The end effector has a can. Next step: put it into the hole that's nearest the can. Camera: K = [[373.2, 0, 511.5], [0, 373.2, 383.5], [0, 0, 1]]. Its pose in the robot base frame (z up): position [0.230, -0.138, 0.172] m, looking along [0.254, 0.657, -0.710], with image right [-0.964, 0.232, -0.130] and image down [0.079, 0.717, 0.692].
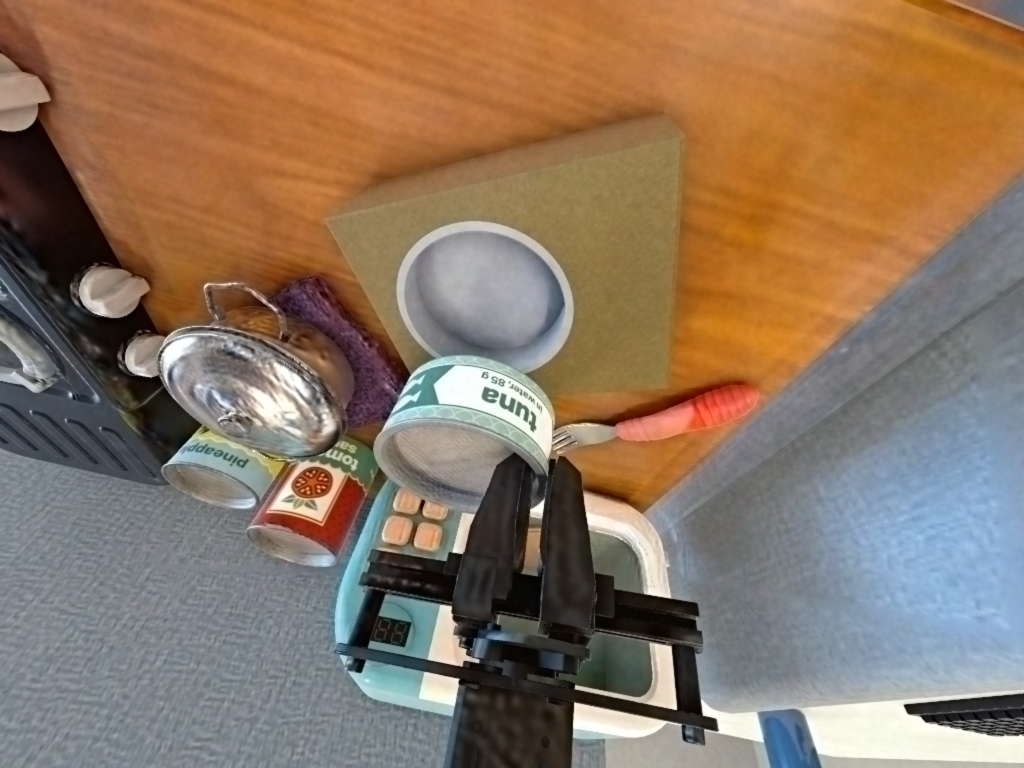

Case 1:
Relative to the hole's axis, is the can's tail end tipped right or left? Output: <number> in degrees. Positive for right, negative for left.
-2
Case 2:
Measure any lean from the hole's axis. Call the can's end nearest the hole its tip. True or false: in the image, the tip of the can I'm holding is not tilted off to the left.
True
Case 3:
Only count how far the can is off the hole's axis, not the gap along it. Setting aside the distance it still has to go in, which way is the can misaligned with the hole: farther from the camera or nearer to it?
Farther
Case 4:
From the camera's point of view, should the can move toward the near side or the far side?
Toward the near side.
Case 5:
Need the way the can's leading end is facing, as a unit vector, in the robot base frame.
[-0.06, -0.03, -1.00]
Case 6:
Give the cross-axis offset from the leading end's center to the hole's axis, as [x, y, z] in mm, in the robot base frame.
[-5.5, -30.3, 0.0]
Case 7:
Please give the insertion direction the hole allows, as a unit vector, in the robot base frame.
[0.00, 0.00, -1.00]
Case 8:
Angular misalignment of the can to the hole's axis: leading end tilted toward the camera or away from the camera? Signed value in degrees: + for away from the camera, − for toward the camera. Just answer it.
-3
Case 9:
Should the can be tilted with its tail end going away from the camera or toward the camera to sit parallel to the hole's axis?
toward
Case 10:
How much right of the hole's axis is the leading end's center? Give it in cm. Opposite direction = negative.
+0.97
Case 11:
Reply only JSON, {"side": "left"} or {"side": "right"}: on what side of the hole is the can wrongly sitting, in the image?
{"side": "right"}
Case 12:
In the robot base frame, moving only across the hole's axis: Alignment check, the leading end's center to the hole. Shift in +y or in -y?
-y
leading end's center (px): (479, 410)
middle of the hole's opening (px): (484, 312)
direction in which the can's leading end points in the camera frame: [0.18, -0.72, 0.67]
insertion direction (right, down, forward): [0.13, -0.69, 0.71]
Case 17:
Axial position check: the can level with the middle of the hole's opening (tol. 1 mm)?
no
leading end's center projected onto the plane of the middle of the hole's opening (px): (490, 367)
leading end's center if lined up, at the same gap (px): (470, 354)
